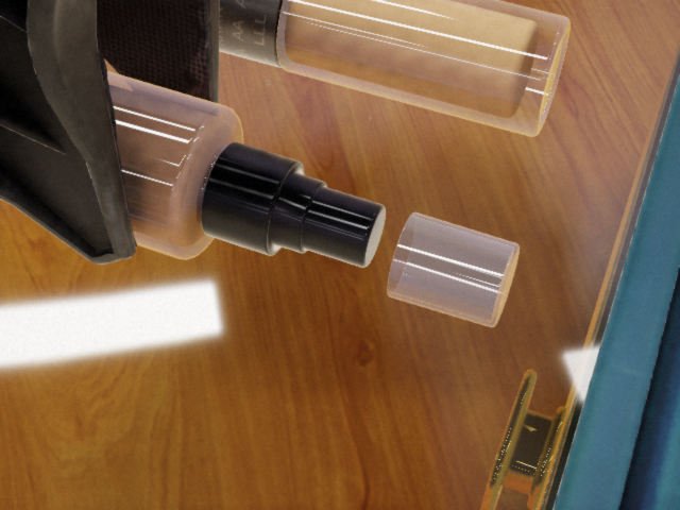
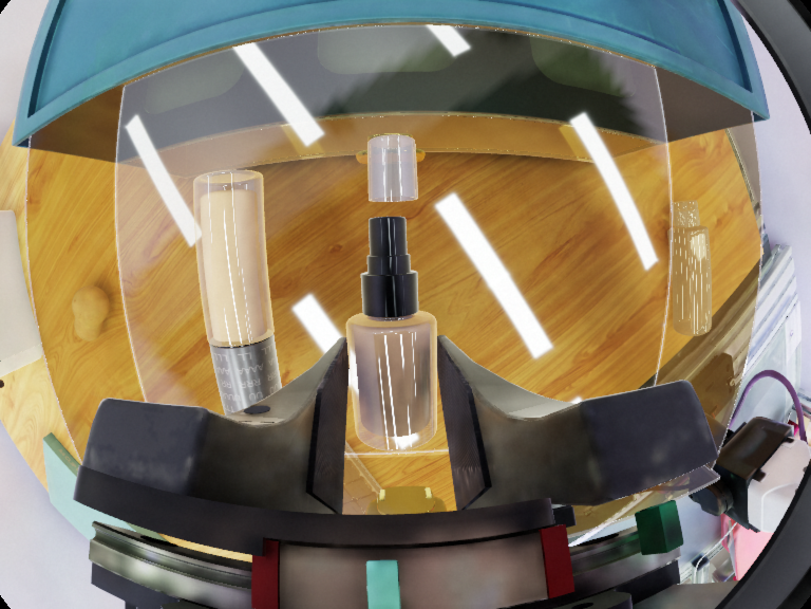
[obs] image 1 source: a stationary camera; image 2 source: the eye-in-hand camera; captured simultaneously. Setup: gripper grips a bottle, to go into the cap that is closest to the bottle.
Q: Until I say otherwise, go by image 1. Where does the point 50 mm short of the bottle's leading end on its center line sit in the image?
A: [173, 173]
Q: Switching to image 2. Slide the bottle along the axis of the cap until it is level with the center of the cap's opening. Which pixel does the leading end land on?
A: [386, 199]
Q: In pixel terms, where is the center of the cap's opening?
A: [393, 199]
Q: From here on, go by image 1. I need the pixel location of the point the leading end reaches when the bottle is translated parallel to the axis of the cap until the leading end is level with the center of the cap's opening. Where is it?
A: [406, 246]
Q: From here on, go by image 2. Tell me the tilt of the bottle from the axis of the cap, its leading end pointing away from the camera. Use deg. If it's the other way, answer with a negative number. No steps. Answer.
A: 1
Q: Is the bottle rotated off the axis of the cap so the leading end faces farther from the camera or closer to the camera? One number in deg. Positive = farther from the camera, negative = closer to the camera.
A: 1
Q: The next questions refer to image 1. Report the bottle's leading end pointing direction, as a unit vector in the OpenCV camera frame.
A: [0.93, 0.30, -0.21]
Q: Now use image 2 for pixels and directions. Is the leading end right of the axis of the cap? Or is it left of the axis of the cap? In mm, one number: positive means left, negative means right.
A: 2.7
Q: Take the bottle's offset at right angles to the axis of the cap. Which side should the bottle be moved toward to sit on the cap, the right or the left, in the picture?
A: right
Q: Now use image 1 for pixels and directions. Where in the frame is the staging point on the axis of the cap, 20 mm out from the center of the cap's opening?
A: [317, 228]
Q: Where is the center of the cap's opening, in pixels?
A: [402, 254]
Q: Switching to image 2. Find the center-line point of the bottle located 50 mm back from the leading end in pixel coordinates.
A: [392, 341]
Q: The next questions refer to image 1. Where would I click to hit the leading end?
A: [375, 237]
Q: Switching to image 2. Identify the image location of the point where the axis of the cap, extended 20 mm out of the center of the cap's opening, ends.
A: [395, 249]
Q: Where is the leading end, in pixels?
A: [387, 217]
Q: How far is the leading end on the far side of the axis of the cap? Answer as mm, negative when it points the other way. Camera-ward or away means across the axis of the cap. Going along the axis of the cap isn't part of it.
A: 0.3
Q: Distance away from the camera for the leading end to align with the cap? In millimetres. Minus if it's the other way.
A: -0.3
